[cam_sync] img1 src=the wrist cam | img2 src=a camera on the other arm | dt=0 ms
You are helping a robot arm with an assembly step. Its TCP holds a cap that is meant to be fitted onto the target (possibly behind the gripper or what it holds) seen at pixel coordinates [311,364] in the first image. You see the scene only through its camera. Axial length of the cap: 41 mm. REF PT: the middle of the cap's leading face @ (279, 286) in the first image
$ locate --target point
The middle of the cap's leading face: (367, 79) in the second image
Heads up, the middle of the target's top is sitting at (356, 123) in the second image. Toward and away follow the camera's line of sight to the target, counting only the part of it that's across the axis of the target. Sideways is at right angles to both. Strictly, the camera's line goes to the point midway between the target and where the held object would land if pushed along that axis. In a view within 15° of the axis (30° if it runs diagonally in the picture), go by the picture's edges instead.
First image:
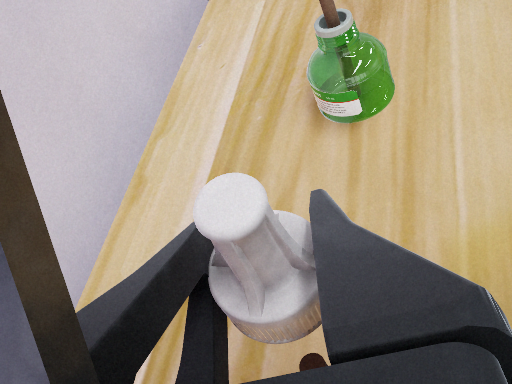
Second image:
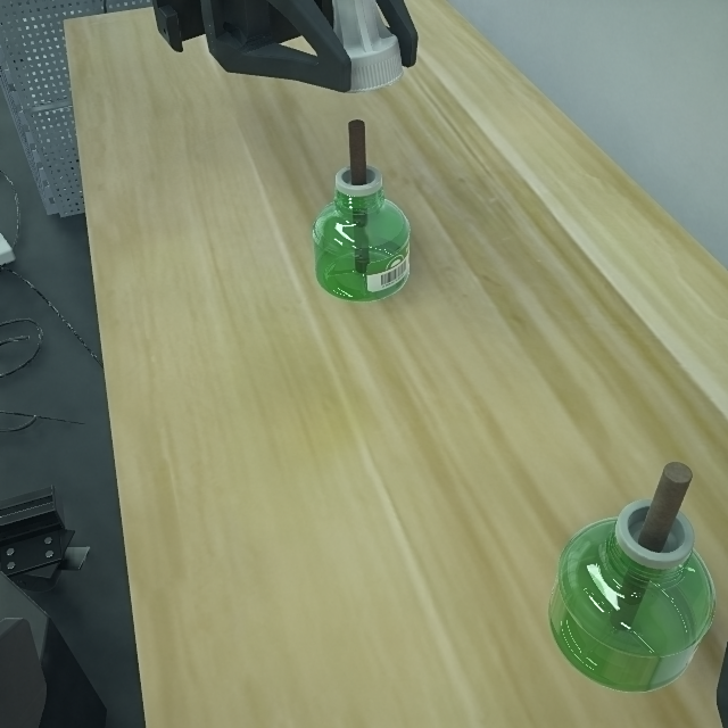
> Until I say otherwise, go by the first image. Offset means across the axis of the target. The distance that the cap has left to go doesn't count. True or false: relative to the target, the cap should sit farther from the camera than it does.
False
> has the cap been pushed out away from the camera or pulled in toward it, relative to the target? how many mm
pushed out away from the camera, 9.3 mm
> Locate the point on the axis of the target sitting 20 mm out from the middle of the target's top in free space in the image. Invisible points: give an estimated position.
(287, 328)
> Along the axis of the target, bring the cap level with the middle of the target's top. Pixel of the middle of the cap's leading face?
(307, 331)
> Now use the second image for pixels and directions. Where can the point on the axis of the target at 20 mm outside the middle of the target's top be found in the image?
(354, 78)
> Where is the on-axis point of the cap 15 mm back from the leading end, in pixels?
(360, 41)
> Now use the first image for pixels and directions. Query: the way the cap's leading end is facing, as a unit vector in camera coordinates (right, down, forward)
[0.28, 0.53, 0.80]
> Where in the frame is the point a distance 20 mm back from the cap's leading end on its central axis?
(257, 250)
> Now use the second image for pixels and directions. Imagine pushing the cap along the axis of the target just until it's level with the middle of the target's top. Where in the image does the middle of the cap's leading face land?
(368, 132)
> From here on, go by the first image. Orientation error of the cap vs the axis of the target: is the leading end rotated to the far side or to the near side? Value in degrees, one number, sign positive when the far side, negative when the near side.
11
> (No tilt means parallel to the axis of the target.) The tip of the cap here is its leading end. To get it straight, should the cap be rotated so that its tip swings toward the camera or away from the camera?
Toward the camera
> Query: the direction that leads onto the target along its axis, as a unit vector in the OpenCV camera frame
[0.36, 0.64, 0.68]
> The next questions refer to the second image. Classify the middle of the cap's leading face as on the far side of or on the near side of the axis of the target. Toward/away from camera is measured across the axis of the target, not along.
near side
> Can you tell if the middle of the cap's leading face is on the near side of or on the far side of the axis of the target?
near side
